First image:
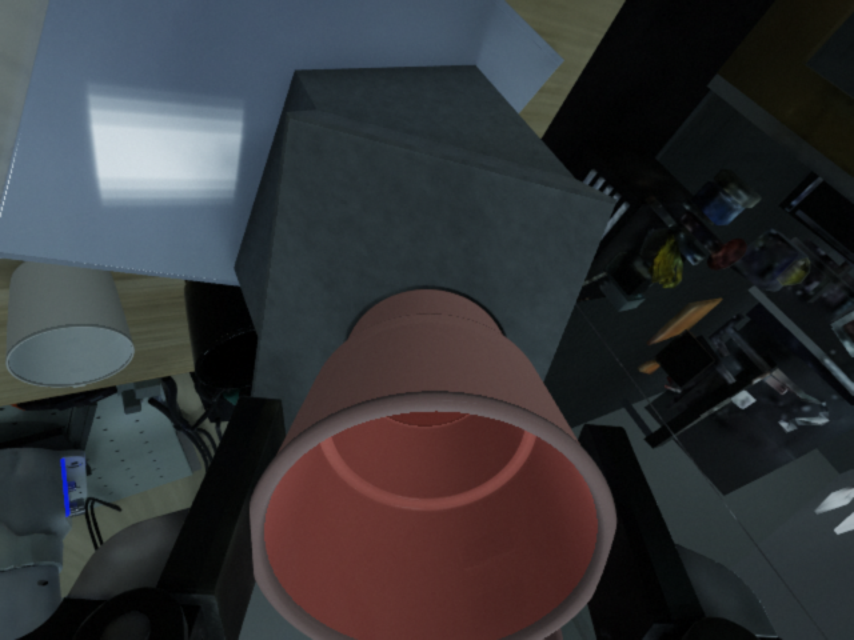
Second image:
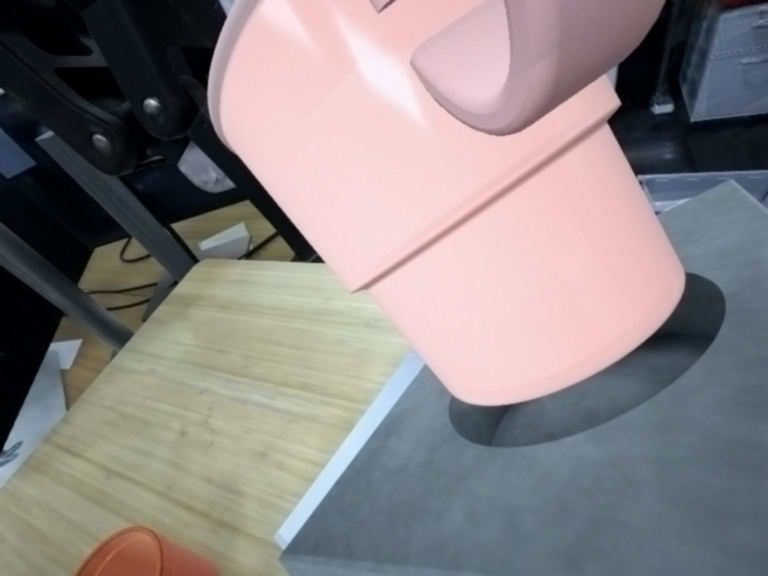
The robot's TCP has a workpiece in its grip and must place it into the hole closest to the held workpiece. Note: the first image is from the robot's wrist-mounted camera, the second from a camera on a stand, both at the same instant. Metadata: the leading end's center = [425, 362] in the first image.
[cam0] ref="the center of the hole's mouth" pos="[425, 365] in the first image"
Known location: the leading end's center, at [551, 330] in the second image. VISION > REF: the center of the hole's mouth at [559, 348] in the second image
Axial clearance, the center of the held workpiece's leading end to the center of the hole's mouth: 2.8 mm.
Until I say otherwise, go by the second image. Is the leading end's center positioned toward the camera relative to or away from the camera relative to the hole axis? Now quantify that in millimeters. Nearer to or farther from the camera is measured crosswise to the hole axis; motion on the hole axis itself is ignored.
away, 2.6 mm

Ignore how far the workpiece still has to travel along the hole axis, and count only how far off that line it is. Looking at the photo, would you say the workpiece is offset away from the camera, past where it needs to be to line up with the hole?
Yes

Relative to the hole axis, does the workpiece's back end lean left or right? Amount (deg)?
right, 1°
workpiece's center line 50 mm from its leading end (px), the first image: [429, 485]
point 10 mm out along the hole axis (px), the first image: [425, 383]
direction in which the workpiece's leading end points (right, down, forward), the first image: [-0.02, -0.41, 0.91]
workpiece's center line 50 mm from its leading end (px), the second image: [407, 120]
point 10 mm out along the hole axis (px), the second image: [530, 306]
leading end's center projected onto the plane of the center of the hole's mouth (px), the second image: [559, 342]
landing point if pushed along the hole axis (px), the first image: [425, 358]
